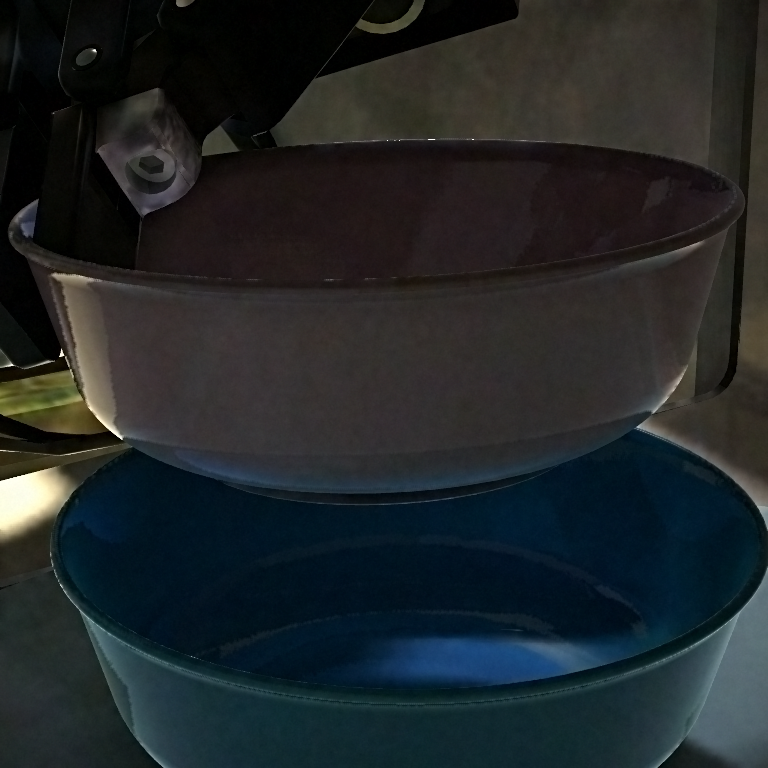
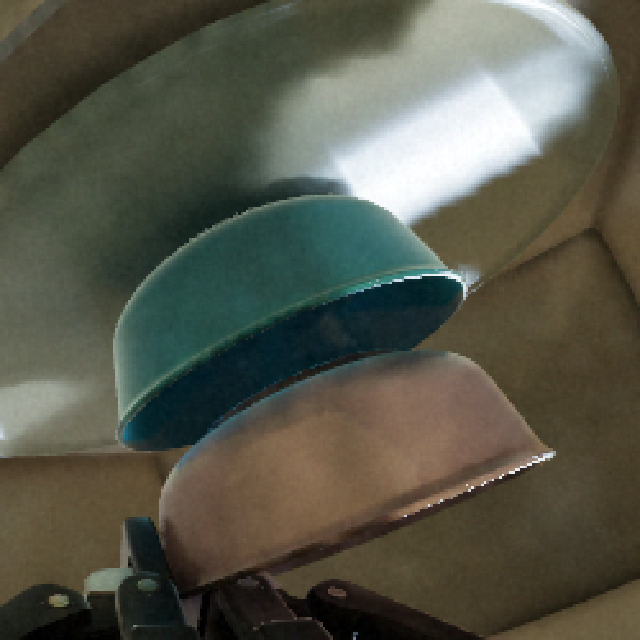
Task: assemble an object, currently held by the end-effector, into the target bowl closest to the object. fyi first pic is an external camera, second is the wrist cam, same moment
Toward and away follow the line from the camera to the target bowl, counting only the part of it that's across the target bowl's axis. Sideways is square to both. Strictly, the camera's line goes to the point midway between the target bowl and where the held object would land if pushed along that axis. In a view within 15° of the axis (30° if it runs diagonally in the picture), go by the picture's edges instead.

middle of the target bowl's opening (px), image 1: (408, 519)
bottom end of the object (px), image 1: (385, 439)
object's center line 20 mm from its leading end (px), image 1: (380, 322)
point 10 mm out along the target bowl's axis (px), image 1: (408, 463)
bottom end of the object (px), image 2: (307, 404)
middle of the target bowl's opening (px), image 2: (297, 375)
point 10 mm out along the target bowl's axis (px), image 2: (310, 405)
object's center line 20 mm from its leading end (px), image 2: (334, 470)
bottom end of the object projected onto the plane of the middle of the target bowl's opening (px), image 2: (292, 370)
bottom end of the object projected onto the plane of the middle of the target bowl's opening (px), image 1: (385, 500)
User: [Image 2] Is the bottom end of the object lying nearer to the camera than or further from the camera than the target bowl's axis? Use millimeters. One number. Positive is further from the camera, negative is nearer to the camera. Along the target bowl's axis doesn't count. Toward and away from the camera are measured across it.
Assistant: -9
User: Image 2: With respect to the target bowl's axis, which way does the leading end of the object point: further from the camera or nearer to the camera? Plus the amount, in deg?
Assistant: 5° further
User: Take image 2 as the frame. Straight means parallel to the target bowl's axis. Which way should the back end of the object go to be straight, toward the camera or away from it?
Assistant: Away from the camera, by 5°.
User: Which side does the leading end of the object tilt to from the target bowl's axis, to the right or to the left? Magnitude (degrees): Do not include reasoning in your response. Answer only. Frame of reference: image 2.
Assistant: 1° right
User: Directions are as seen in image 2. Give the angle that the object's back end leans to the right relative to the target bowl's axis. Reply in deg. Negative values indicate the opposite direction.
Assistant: -1
